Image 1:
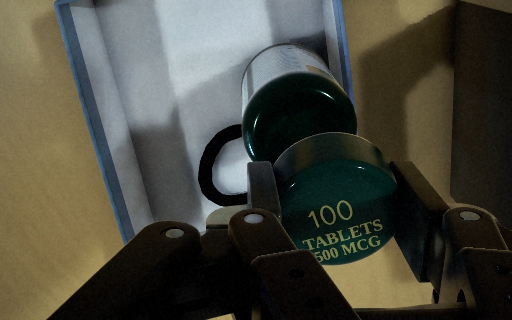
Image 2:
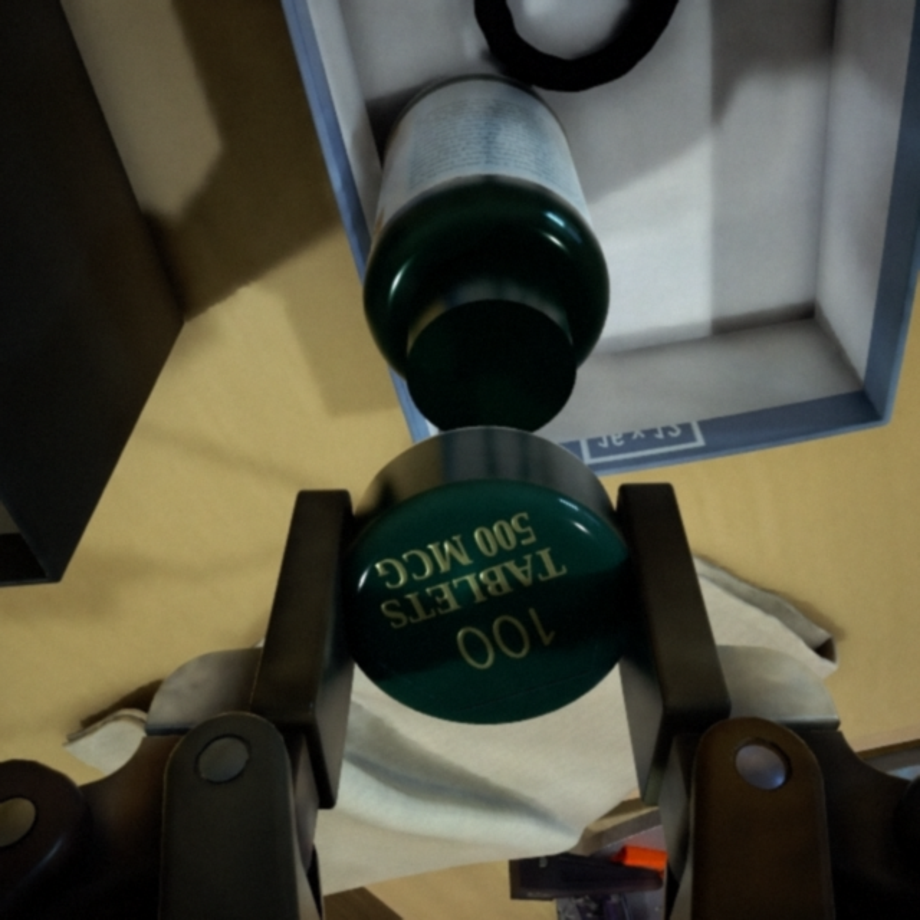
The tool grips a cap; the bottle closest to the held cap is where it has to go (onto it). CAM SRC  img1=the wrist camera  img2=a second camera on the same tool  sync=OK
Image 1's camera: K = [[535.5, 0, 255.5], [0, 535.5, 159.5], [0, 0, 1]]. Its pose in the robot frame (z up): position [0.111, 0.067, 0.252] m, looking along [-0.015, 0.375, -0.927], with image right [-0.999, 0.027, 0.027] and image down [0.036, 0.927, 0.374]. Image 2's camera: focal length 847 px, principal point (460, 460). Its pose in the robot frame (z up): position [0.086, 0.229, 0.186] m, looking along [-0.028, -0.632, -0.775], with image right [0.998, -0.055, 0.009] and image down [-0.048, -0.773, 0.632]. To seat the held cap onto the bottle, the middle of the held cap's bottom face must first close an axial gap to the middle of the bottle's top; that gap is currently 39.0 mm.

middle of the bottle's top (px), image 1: (306, 152)
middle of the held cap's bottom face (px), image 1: (328, 184)
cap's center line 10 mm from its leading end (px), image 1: (333, 203)
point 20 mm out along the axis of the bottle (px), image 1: (313, 172)
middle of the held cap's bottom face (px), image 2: (484, 543)
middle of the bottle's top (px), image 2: (491, 375)
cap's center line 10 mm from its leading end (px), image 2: (486, 584)
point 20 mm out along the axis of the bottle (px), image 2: (495, 443)
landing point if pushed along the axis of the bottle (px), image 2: (477, 393)
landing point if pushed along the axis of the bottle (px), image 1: (313, 142)
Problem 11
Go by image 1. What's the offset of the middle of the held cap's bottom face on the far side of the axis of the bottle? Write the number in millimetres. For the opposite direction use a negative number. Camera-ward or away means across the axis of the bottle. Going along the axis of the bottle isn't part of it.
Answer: -2.9
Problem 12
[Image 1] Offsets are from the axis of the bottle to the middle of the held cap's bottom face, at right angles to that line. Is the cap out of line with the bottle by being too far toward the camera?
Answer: Yes
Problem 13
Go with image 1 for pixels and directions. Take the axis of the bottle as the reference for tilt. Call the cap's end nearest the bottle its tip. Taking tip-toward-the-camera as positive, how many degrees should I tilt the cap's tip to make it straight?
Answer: -11 degrees
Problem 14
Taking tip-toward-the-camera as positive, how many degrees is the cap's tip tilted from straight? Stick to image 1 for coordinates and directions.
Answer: 11 degrees
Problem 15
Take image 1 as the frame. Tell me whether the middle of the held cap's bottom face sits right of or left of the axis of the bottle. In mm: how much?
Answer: right, 3.7 mm
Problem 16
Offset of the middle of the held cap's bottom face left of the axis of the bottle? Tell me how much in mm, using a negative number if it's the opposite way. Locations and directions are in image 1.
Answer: -3.7
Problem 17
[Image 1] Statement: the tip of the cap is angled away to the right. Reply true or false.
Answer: true
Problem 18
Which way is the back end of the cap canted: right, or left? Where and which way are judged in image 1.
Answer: It's canted left.
